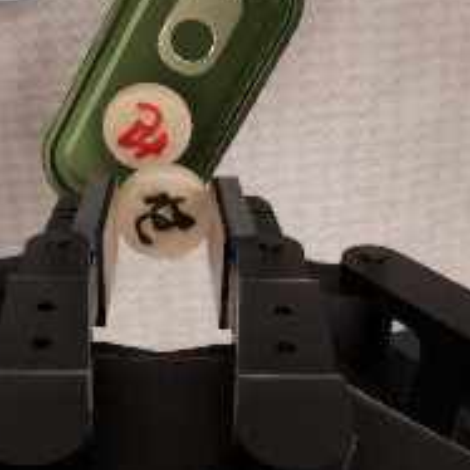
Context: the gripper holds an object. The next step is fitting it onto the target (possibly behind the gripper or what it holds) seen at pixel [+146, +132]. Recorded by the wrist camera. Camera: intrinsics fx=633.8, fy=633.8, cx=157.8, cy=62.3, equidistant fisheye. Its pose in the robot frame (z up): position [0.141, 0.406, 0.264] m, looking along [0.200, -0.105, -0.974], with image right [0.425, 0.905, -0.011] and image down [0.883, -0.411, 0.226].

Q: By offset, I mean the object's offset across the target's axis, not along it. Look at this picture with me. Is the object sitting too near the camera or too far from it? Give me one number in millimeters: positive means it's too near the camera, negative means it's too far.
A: -14.3 mm

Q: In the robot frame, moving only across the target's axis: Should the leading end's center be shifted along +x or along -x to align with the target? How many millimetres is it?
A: 15.1 mm -x

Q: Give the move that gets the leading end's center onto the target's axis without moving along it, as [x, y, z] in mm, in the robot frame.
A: [-15.1, 1.9, 0.0]

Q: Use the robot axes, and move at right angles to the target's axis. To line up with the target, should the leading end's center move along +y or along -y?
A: +y

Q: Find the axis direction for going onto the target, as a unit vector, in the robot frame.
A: [0.00, 0.00, -1.00]

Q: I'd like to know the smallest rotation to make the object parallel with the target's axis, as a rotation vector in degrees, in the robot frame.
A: [1, 2, 0]

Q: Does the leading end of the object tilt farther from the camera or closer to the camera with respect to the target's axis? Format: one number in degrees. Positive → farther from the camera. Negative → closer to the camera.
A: 2
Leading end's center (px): (163, 203)
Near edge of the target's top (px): (148, 91)
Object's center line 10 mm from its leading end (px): (163, 219)
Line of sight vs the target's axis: 19 degrees
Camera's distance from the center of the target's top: 17.4 cm
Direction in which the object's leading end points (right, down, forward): [0.01, -0.19, 0.98]
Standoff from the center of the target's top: 14.6 mm
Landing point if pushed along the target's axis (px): (163, 181)
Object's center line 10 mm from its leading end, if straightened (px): (163, 221)
